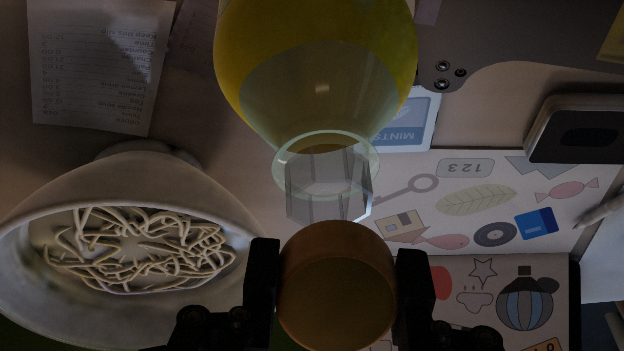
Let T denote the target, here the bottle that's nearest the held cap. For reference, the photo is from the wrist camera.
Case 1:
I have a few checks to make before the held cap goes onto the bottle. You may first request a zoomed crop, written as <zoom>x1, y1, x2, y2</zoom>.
<zoom>210, 91, 470, 351</zoom>
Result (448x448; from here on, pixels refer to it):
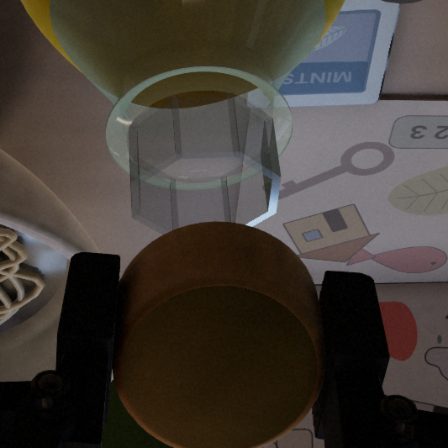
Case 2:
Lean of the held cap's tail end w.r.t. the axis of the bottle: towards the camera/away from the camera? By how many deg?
towards, 29°
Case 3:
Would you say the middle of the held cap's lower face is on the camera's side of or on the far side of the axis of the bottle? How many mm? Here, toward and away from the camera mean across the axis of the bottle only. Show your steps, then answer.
Leading end at [215, 312], bottle at [205, 198]
Gap along the axis ≈ 21.4 mm
Pushed straight on, it lands at [205, 199]
Its miss has a component of 1.2 px away from the camera
Scale that way ≈ 3.56 px/mm
Offset = 1.2 / 3.56 = 0.3 mm
Final answer: far side, 0.3 mm
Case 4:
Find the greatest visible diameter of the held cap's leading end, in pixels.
205 px
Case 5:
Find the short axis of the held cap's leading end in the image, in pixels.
178 px
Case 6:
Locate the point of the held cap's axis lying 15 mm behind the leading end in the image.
[219, 366]
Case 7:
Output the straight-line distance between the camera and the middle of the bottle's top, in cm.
20.0 cm
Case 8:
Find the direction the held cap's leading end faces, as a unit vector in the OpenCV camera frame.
[0.00, -0.38, 0.92]
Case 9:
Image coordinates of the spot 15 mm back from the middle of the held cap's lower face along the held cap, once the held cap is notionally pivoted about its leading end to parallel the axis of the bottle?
[223, 401]
